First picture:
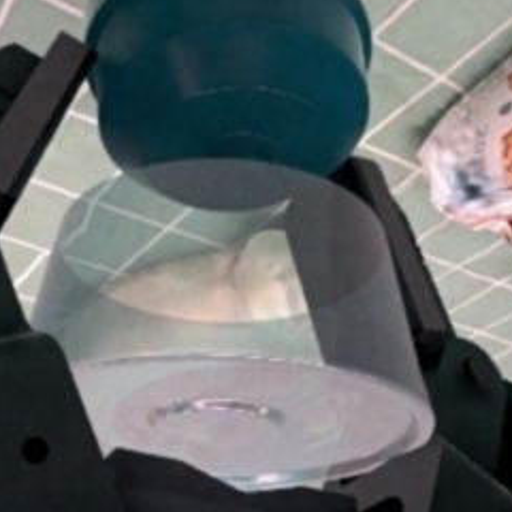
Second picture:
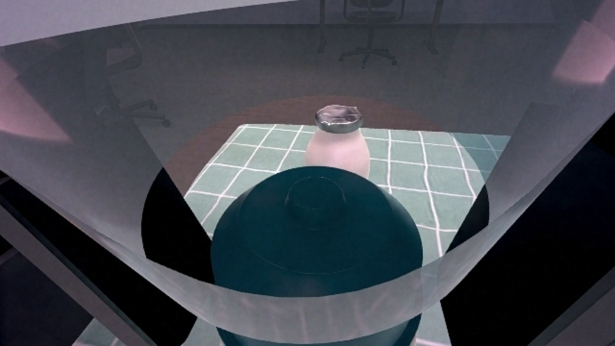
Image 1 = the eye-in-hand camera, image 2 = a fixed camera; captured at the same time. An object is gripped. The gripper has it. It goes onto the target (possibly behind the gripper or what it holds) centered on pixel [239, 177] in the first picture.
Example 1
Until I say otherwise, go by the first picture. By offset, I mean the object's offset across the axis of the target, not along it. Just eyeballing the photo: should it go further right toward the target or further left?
It should go further right.

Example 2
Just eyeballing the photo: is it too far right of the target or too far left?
It's too far left.

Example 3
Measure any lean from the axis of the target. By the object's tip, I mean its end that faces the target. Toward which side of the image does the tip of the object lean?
Right

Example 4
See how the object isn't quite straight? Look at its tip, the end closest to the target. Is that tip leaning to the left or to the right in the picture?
Right

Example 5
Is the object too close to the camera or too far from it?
Too far

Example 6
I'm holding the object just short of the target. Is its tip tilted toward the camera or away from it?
Toward the camera.

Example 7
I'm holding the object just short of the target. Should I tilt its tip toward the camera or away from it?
Away from the camera.
